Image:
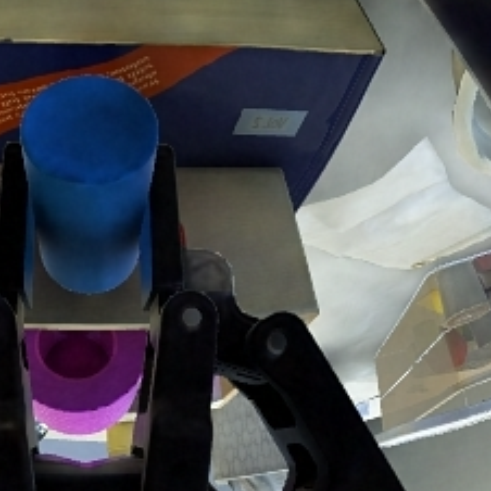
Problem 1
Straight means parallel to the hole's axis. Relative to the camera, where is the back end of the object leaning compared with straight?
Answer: Toward the camera
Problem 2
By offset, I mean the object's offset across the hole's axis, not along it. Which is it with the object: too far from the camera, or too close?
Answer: Too far from the camera, 4.8 mm.
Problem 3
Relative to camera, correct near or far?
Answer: Near
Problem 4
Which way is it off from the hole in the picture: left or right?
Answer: Right
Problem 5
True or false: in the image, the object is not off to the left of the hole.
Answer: True
